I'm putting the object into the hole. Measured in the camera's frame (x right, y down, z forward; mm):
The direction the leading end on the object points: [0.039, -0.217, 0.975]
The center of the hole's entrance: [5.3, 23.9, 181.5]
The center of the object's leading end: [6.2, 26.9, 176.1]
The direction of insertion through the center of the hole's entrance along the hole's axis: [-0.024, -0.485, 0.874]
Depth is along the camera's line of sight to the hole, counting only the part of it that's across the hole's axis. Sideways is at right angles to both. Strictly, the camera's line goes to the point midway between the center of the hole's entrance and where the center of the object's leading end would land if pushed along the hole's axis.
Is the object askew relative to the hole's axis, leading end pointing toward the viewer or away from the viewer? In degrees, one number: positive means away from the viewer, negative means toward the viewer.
17
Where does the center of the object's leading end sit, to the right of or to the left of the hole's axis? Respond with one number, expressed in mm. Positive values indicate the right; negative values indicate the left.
0.7
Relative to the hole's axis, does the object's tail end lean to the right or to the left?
left
